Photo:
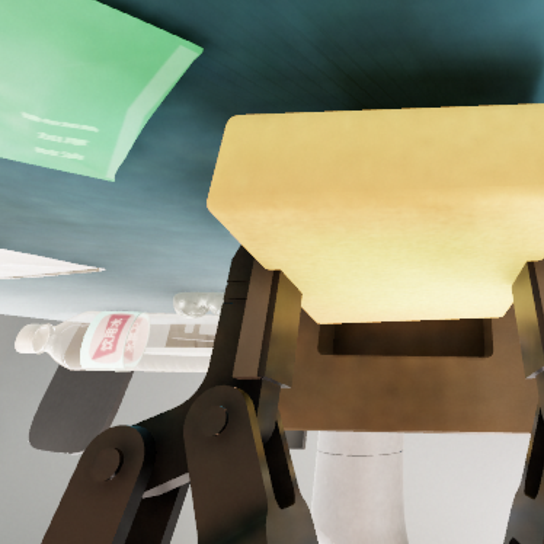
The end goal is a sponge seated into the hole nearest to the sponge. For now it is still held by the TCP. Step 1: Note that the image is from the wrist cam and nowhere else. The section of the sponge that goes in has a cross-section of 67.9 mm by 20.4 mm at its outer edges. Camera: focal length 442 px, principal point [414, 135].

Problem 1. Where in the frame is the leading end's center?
[409, 292]
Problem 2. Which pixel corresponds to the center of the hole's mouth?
[405, 323]
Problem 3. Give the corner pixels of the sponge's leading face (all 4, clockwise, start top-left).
[321, 268], [497, 261], [504, 317], [316, 324]
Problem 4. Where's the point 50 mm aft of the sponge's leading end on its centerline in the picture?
[401, 245]
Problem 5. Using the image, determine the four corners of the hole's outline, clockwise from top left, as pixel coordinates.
[323, 291], [489, 293], [493, 357], [316, 354]
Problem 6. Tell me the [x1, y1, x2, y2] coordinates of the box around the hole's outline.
[316, 291, 493, 357]
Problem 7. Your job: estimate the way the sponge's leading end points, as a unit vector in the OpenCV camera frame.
[0.03, 0.55, 0.83]
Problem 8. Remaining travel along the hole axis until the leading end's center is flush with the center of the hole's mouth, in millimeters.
Can't tell exactly when looking along the axis: probably 19 to 40 mm. A side view would help.
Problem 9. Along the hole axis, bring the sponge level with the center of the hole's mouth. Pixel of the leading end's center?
[412, 303]
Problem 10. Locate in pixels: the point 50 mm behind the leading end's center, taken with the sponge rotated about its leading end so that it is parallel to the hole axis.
[401, 262]
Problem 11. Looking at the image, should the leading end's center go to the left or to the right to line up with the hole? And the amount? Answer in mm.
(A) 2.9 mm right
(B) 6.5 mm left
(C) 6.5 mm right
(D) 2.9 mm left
D
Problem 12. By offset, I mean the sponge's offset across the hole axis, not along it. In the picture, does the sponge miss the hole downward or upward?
It misses upward in the picture.
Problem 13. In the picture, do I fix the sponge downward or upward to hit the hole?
Fix it downward in the picture.
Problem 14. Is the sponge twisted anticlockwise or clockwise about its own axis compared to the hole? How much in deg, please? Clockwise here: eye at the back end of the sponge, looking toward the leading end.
anticlockwise, 2.6°
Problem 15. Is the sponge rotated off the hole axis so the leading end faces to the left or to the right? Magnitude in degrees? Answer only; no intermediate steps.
right, 0.1°
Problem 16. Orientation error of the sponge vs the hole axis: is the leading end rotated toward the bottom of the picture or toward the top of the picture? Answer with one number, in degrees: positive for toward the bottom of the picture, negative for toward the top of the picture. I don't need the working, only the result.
5.4
